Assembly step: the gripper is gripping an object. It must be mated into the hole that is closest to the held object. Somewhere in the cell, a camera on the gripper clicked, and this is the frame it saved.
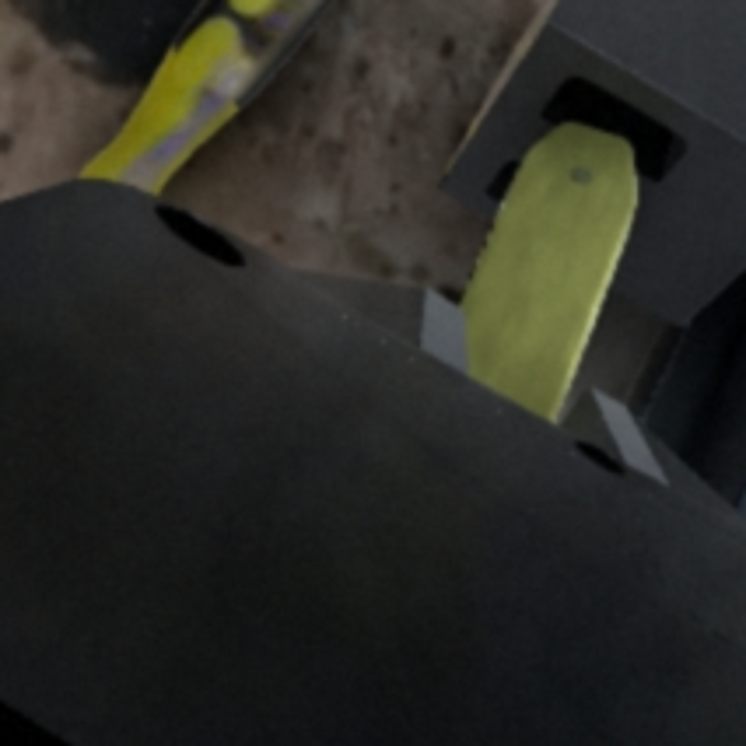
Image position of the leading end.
(595, 142)
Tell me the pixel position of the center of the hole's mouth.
(615, 129)
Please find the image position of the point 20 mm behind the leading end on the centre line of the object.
(562, 220)
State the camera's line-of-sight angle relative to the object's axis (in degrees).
46
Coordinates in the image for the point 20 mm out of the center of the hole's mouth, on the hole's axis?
(587, 203)
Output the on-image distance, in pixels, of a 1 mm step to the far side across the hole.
4.1
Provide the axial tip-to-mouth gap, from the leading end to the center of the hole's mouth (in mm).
3
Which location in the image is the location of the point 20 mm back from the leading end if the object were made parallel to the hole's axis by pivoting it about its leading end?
(565, 217)
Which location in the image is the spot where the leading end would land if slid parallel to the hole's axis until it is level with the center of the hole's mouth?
(599, 132)
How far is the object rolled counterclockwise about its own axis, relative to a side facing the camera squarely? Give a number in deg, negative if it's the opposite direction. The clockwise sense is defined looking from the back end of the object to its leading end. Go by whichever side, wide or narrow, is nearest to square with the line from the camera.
8
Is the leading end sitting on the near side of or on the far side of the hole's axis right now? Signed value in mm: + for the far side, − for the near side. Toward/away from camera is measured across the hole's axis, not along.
2
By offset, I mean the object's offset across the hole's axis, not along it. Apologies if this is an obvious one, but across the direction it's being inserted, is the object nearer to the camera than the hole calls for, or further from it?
further
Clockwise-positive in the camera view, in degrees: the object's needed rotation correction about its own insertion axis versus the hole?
19°
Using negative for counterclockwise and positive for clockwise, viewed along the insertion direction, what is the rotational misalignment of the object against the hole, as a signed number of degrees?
-19°
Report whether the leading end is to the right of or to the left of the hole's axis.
Left
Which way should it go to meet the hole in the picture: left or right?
Right
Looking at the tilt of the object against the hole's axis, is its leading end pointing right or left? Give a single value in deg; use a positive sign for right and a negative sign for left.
1
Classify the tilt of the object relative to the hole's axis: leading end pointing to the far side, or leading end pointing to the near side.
Near side
